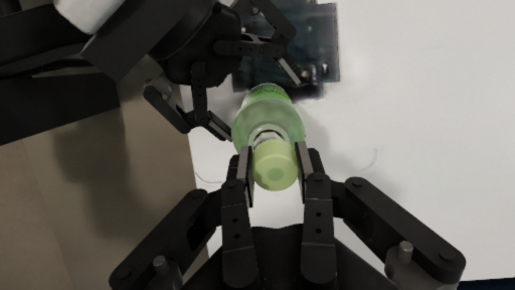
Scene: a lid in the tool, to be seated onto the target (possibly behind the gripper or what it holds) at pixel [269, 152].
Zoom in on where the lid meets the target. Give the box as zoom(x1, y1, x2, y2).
zoom(230, 110, 340, 220)
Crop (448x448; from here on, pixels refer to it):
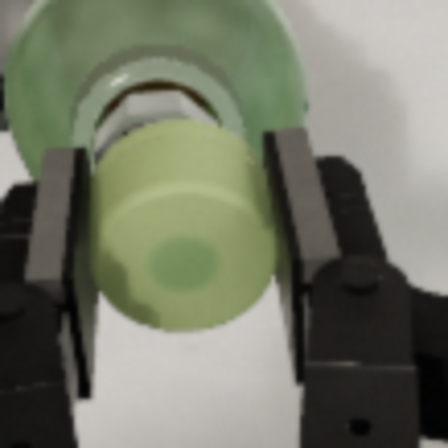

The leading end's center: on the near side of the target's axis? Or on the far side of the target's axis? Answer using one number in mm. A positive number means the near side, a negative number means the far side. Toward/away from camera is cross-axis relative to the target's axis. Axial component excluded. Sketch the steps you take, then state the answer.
Leading end at (179, 195), target at (159, 174)
Gap along the axis ≈ 13.8 mm
Pushed straight on, it lands at (176, 170)
Its miss has a component of 2.8 px to the near side
Scale that way ≈ 5.48 px/mm
Offset = 2.8 / 5.48 = 0.5 mm
=> 0.5

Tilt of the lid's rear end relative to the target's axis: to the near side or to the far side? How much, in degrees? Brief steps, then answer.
If it were straight, the lid would be seen about 19° from end-on
It's seen about 35° from end-on
Its rear end leans 35 - 19 = 16° to the far side, so its leading end points to the near side
=> 16° to the far side
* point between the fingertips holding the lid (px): (179, 209)
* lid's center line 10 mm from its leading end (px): (181, 232)
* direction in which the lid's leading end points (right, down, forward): [0.01, -0.53, 0.85]
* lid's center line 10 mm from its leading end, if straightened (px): (181, 216)
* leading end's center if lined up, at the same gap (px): (161, 200)
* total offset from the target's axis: 3.0 mm
